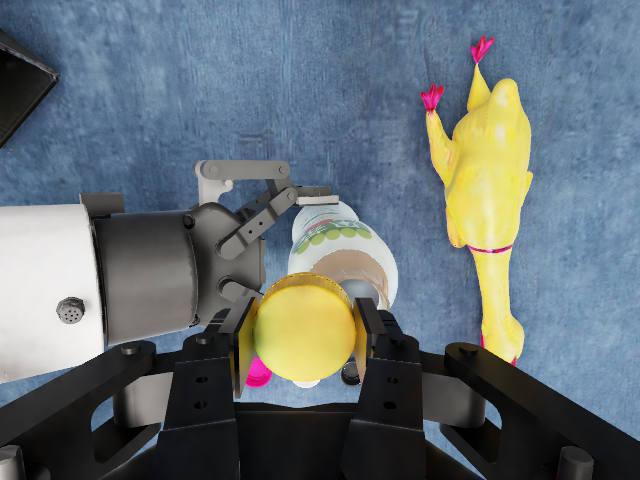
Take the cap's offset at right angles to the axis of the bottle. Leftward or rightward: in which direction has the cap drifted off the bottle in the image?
Leftward
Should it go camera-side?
No.
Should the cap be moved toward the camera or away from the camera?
away from the camera
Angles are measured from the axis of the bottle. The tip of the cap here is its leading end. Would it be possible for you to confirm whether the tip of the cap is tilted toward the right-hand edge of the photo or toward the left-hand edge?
It is tilted toward the right-hand edge.
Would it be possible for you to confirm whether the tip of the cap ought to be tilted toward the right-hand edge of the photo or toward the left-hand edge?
It ought to be tilted toward the left-hand edge.
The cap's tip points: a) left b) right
b
